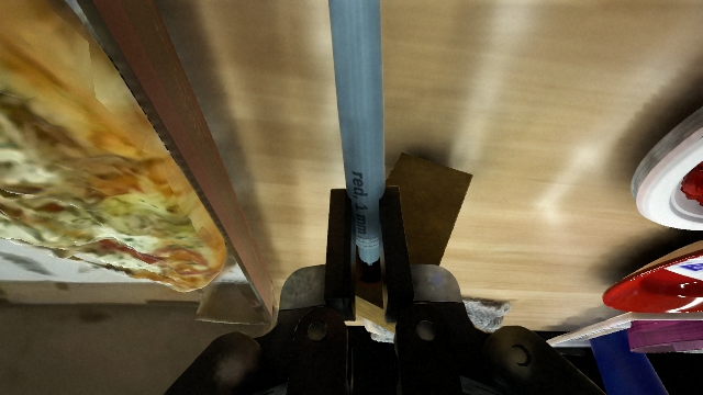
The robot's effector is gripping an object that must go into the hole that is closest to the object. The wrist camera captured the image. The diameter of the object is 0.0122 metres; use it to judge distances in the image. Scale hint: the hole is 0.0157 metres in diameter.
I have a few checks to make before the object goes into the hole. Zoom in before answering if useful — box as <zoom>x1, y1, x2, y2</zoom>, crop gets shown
<zoom>320, 210, 430, 320</zoom>
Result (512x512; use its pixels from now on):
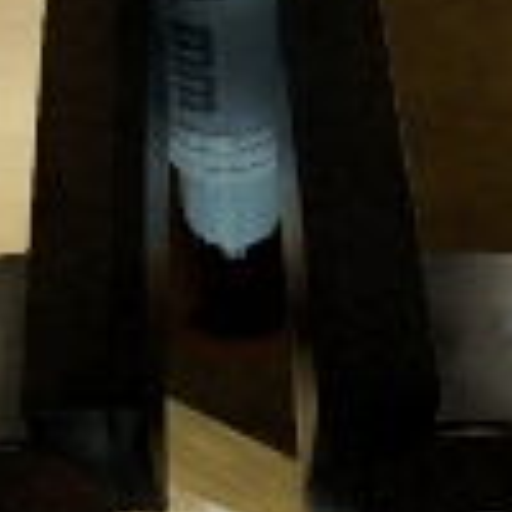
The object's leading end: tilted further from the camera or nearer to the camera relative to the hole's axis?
Nearer
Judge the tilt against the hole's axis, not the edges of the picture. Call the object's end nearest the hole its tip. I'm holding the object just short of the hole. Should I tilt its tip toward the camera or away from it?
Away from the camera.
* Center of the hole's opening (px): [236, 259]
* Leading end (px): [235, 250]
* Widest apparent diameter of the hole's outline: 165 px
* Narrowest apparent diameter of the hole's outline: 155 px
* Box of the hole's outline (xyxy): [155, 184, 319, 339]
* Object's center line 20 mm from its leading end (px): [229, 140]
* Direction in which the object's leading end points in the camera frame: [0.08, 0.63, 0.77]
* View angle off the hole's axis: 21 degrees
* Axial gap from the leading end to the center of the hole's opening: 2.6 mm
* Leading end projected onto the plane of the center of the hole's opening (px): [236, 260]
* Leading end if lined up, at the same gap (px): [236, 249]
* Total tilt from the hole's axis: 5 degrees
